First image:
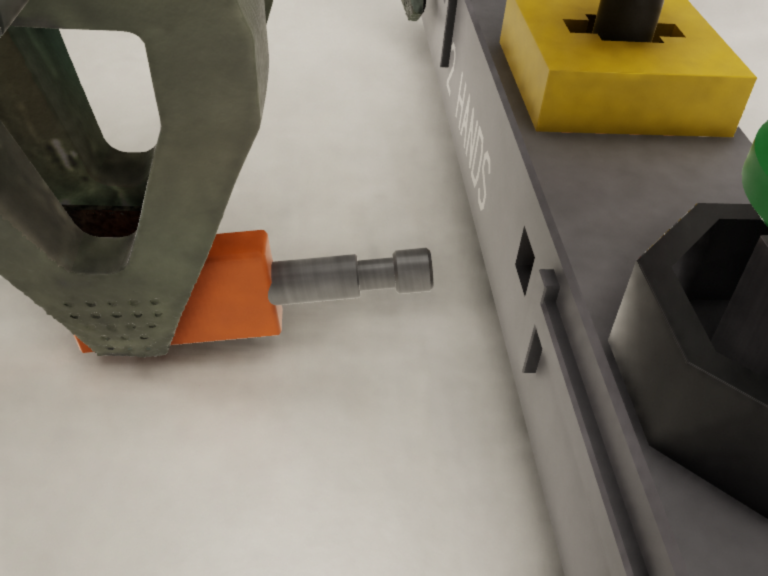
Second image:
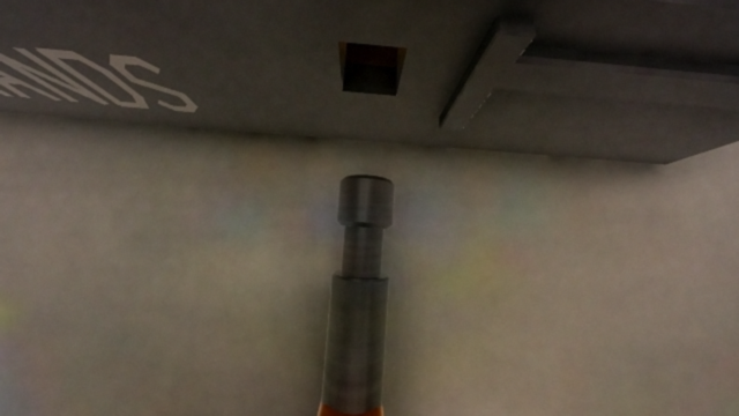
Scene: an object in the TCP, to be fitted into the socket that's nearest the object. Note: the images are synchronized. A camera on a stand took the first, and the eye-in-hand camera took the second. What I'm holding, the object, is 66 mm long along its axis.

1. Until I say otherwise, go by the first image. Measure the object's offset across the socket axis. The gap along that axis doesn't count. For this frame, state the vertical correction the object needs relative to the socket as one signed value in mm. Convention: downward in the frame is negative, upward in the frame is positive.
+1.6 mm
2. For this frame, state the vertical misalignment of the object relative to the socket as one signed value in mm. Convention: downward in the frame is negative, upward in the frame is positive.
-1.6 mm
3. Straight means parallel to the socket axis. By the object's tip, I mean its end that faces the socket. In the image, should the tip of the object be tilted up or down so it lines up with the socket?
down
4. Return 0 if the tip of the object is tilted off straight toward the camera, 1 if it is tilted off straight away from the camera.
0
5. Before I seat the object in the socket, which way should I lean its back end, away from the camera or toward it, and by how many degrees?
Toward the camera, by 5 degrees.
